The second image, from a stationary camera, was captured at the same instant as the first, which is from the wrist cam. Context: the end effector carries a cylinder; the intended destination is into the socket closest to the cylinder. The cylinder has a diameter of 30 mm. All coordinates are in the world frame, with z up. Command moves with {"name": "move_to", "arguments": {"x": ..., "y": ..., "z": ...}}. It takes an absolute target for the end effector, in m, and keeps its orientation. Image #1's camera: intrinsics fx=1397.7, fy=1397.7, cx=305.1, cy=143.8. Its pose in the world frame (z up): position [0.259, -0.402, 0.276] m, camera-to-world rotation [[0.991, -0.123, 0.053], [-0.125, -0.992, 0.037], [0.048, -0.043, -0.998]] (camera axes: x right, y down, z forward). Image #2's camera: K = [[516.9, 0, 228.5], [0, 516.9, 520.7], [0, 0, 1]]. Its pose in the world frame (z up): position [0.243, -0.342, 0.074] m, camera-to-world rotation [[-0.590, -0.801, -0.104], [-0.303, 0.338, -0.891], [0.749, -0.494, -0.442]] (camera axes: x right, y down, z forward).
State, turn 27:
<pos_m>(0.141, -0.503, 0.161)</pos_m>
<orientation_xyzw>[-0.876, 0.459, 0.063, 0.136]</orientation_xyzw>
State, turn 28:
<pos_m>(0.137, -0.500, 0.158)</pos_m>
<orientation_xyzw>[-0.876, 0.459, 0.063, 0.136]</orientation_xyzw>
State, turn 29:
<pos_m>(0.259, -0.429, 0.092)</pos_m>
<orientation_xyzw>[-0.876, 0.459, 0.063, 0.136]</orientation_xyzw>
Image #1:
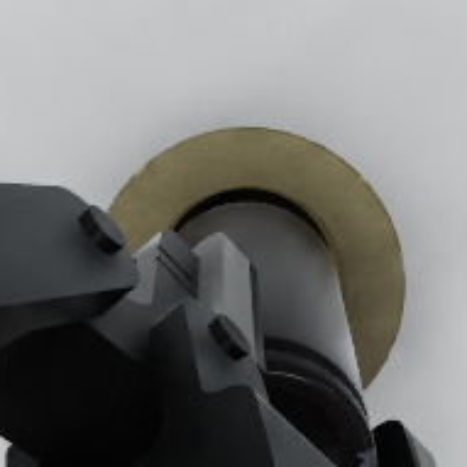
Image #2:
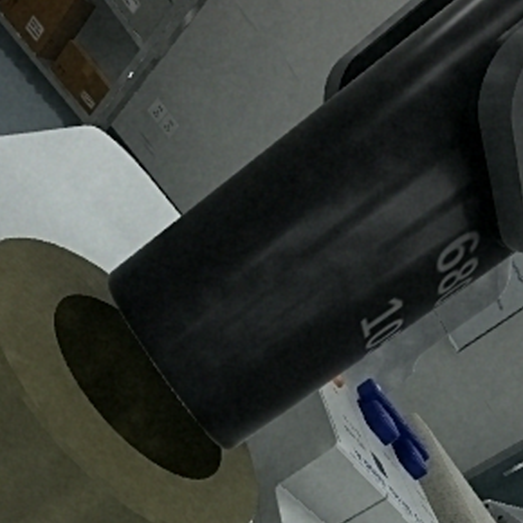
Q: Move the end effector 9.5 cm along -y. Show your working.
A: Now at (0.259, -0.429, 0.092)
Move by (0.000, -0.095, 0.000)
x: 0.259 + 0.000 = 0.259
y: -0.429 - 0.095 = -0.524
z: 0.092 + 0.000 = 0.092
=> {"name": "move_to", "arguments": {"x": 0.259, "y": -0.524, "z": 0.092}}
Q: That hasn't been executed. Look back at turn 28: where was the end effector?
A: (0.137, -0.500, 0.158)
